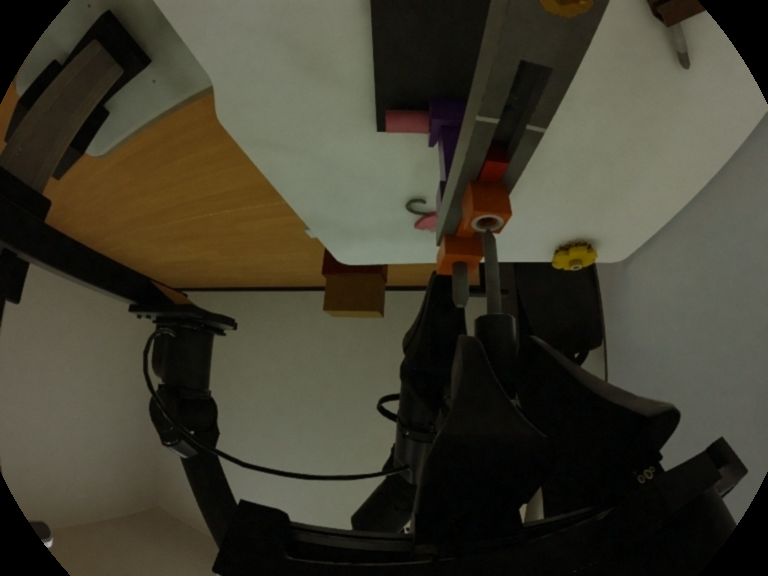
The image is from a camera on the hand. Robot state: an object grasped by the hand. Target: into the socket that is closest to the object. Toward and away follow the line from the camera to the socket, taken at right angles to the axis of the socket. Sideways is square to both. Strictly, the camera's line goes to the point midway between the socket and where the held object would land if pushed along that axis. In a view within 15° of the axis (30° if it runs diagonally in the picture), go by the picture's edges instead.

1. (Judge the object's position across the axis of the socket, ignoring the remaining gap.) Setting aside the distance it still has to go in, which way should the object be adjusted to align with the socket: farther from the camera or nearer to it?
Nearer

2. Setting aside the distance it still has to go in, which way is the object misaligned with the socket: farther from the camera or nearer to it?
Farther

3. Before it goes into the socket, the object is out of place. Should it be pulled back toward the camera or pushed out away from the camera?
Pulled back
